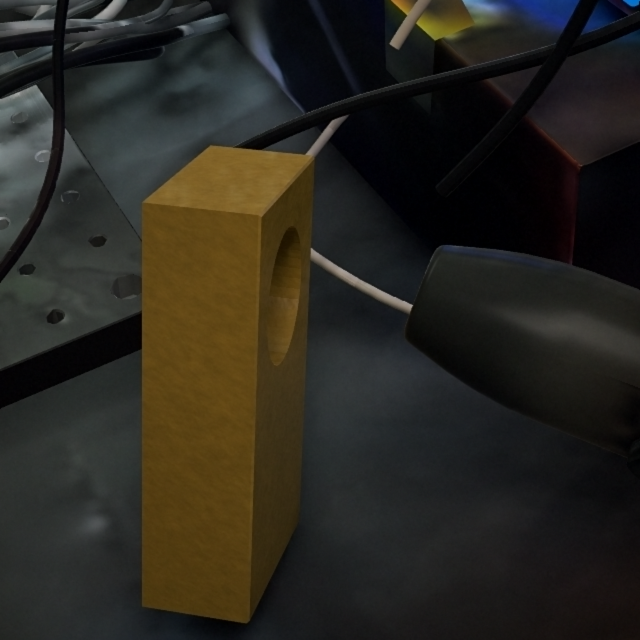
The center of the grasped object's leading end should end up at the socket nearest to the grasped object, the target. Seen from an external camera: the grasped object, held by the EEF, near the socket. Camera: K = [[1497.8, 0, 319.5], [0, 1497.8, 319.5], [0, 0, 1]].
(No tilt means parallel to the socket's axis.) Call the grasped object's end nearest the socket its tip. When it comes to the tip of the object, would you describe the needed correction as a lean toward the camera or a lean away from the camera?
Away
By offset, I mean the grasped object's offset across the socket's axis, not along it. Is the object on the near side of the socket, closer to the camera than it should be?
Yes
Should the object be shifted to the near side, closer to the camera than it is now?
No
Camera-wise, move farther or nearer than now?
Farther
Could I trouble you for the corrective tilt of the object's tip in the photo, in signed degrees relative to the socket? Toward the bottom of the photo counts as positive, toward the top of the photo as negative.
+14°
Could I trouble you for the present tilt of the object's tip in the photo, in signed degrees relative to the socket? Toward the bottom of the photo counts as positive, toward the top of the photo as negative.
-14°
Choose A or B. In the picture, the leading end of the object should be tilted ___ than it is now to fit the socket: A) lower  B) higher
A
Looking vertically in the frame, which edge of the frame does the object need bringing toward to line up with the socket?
The bottom edge
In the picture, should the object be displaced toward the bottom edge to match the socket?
Yes
